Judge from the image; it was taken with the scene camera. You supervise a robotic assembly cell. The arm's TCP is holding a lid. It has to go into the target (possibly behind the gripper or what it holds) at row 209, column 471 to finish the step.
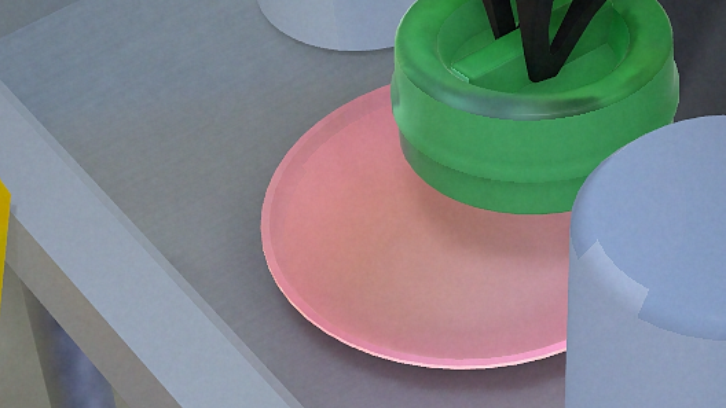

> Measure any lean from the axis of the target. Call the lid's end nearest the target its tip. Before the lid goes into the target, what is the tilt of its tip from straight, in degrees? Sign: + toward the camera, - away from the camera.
+5°

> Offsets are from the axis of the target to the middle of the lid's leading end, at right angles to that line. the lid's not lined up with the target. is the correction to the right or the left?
to the left

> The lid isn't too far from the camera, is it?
Yes, it is.
